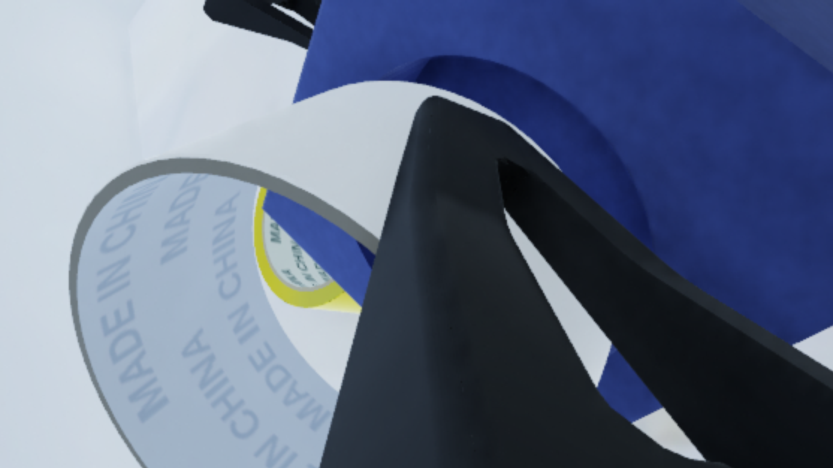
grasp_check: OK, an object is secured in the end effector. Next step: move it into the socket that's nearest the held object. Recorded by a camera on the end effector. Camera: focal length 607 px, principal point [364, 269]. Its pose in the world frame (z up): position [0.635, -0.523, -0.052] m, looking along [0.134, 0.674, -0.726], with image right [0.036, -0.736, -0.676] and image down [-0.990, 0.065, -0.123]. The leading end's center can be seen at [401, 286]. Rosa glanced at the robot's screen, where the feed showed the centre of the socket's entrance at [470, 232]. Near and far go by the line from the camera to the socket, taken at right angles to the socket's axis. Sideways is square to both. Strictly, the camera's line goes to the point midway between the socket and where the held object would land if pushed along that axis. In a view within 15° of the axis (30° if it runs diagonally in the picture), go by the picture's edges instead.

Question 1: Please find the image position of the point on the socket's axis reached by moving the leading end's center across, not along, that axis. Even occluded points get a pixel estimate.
[394, 299]
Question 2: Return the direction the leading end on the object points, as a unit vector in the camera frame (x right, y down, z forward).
[0.50, -0.43, 0.75]
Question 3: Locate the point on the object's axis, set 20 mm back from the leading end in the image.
[350, 337]
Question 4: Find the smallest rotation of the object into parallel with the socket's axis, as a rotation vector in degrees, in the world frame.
[-11, -4, -8]
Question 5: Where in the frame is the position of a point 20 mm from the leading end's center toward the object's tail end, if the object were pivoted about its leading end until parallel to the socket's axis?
[335, 343]
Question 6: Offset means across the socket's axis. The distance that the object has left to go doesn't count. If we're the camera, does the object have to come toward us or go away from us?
away from us
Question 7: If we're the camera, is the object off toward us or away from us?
toward us
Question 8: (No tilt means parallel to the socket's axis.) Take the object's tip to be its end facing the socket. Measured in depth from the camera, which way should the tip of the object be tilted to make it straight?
Toward the camera
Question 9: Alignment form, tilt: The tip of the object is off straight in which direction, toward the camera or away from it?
The tip is off straight by 14° away from the camera.
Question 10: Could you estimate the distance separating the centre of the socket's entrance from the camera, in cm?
14.6 cm
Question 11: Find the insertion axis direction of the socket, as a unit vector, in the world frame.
[0.60, -0.11, -0.79]
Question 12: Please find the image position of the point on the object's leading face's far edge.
[307, 371]
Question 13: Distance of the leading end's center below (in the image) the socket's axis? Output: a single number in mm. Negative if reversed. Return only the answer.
-1
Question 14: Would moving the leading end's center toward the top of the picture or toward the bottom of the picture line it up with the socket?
down
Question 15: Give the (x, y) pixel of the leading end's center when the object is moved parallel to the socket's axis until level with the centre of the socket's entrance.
[479, 219]
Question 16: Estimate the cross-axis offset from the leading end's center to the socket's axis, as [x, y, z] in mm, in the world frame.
[-2.4, 3.9, -2.4]
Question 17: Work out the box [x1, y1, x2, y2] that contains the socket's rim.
[340, 56, 652, 375]
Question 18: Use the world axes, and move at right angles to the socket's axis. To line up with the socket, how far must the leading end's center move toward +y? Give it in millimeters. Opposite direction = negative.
4
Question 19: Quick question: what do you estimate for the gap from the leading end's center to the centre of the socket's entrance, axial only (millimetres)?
30
